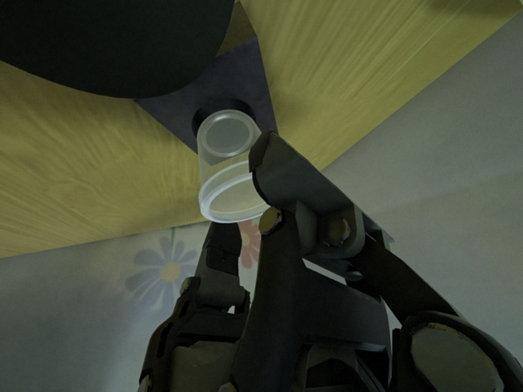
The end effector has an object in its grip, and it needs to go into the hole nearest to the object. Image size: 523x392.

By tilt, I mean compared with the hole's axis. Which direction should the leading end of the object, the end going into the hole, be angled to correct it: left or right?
right

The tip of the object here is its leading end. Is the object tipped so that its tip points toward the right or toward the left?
Its tip points toward the left.

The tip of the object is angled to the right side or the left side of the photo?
It is angled to the left side.

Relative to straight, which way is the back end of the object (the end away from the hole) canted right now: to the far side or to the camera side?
Camera side

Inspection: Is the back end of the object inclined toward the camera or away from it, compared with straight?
The back end is inclined 7° toward the camera.

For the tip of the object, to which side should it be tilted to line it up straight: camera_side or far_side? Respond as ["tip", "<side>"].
["tip", "camera_side"]
